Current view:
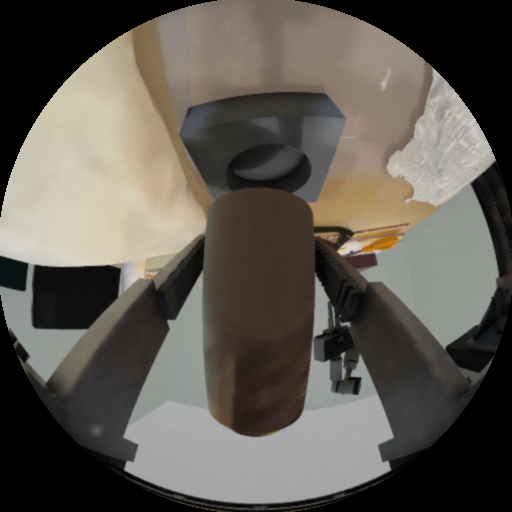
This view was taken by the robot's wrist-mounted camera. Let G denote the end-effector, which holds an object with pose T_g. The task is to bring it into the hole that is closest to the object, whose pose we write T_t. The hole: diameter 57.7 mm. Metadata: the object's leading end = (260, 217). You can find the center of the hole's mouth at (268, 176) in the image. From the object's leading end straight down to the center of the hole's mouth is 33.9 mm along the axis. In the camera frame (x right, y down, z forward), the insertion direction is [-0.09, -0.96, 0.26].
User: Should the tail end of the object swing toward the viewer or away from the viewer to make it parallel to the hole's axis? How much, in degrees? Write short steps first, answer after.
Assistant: If it were straight, the object would be seen about 63° from end-on
It's seen about 62° from end-on
Its tail end leans 63 - 62 = 1° toward the viewer, so its leading end points away from the viewer
So: Away, 1 degree

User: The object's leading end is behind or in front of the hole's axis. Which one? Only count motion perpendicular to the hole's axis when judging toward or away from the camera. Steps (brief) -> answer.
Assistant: Leading end at (260, 217), hole at (268, 176)
Gap along the axis ≈ 33.9 mm
Pushed straight in, it lands at (254, 171)
Its miss has a component of 7.2 px toward the viewer
Scale that way ≈ 0.98 px/mm
Offset = 7.2 / 0.98 = 7.3 mm
So: In front

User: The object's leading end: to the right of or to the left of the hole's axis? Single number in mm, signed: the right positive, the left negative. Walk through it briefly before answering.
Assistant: Leading end at (260, 217), hole at (268, 176)
Gap along the axis ≈ 33.9 mm
Pushed straight in, it lands at (254, 171)
Its miss has a component of 13.3 px to the left
Scale that way ≈ 1.55 px/mm
Offset = 13.3 / 1.55 = 8.6 mm
So: -8.6

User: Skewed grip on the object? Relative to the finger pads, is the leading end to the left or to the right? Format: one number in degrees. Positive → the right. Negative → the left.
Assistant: 0

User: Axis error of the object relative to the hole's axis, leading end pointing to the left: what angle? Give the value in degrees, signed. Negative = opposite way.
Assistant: -6
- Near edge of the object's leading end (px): (253, 185)
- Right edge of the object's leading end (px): (312, 217)
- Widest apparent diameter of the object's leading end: 105 px
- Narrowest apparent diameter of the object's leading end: 51 px
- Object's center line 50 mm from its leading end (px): (258, 314)
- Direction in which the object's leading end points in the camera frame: [0.02, -0.96, 0.27]
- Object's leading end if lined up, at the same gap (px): (276, 221)
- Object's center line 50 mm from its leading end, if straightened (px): (270, 313)
